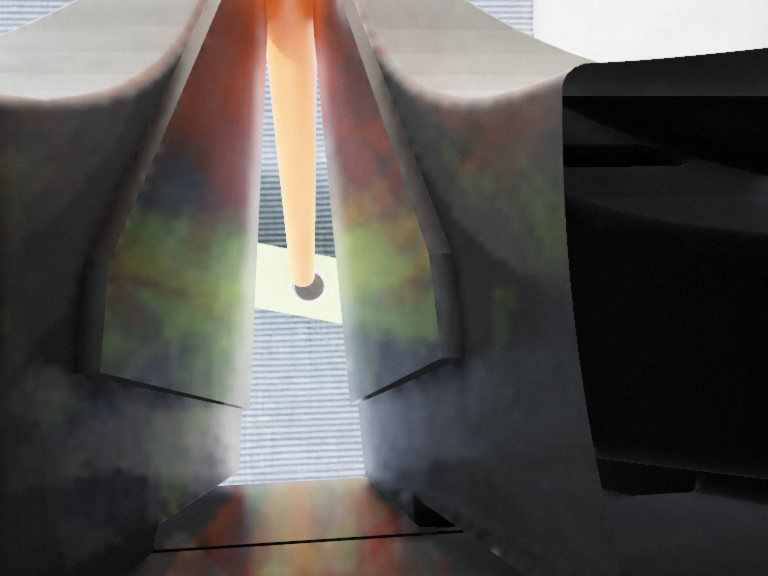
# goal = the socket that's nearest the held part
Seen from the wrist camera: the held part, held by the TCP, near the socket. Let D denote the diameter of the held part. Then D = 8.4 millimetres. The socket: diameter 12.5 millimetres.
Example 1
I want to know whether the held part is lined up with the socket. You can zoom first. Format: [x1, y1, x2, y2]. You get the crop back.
[260, 230, 360, 330]
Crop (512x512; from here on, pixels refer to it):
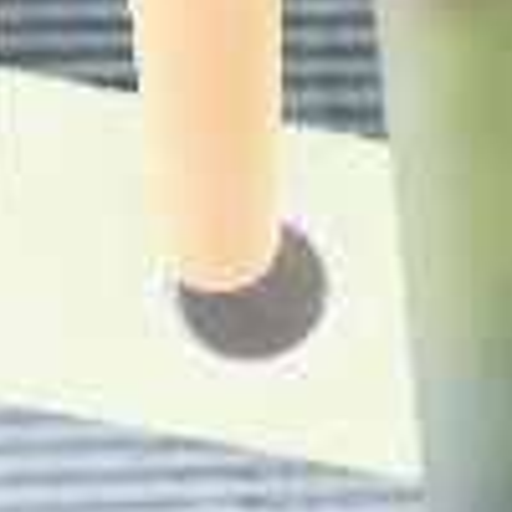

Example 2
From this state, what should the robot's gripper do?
Swing the held part's upper end 14 deg down in the image, pivoting on its leading end. Move the held part 1.8 mm right and 2.5 mm down in the image. Then slide it straight in.

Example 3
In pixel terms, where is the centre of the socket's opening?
(248, 279)

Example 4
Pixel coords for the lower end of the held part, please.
(218, 235)

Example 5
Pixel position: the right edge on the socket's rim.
(331, 279)

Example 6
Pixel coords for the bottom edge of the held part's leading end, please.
(217, 294)

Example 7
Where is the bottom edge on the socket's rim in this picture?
(247, 363)

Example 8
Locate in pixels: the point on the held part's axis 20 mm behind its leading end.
(213, 148)

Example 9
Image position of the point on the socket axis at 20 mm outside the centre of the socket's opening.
(244, 273)

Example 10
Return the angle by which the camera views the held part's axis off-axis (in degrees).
16

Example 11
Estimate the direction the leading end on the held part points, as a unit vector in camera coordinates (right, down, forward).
[-0.10, 0.26, 0.96]

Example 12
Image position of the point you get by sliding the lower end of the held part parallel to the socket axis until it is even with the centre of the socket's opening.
(224, 245)
